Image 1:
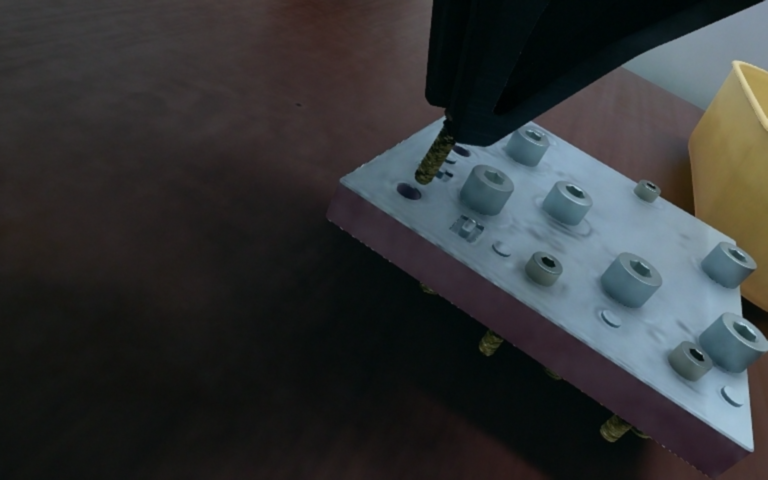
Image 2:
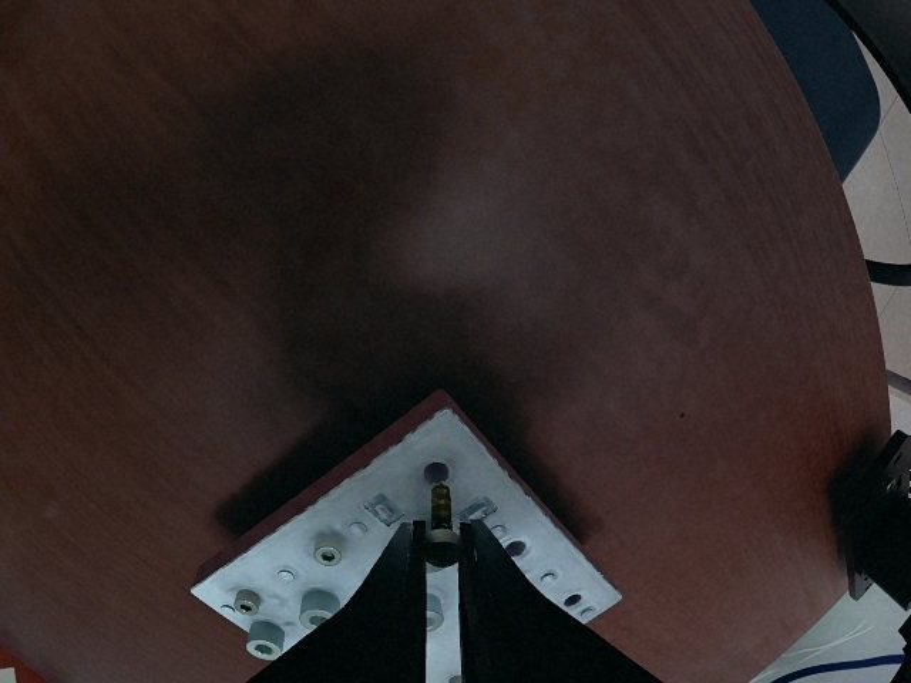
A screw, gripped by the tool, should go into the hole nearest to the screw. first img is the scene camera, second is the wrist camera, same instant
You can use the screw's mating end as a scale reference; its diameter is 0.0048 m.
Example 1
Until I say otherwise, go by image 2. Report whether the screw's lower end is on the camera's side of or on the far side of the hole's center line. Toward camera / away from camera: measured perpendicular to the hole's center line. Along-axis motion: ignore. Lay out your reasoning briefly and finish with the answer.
Image 2: leading end at (440, 488), hole at (436, 473)
Image 1: leading end at (420, 180), hole at (408, 191)
Let g be the gap along the axis, d the offset away from image 2's camera, and s the offset to the right in image 2
s ≈ 0.3 mm
In image 2 it looks 4.1 mm out along the axis: 0.56 g + 0.83 d = 4.1
In image 1 it looks 3.9 mm out along the axis: 0.87 g + 0.37 d + 0.33 s = 3.9
Solving: g = 3.2 mm, d = 2.8 mm
Answer: Far side
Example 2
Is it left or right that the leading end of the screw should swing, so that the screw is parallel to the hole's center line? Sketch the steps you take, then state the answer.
Leading end at (440, 488)
20 mm back along its center line: (442, 540)
If it were straight, that would be at (452, 539)
The difference has a component of 10.0 px left
At about 4.55 px/mm, that's 10.0 / 4.55 = 2.2 mm
Its rear end leans asin(2.2 / 20) = 6° that way, so its leading end points right
Answer: Left
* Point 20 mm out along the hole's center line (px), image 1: (440, 126)
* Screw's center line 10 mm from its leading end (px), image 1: (438, 151)
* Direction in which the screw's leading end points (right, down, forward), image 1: [-0.41, 0.66, 0.63]
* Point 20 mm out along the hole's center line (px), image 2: (446, 521)
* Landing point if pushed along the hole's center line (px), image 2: (438, 481)
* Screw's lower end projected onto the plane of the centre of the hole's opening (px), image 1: (415, 190)
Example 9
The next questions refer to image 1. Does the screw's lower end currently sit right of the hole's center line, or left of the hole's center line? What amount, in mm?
Right, 1.6 mm
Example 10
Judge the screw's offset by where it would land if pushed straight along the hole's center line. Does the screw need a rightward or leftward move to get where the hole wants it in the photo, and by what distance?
Leftward, 1.6 mm
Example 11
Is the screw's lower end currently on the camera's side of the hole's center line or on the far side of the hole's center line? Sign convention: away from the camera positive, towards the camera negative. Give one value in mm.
2.3
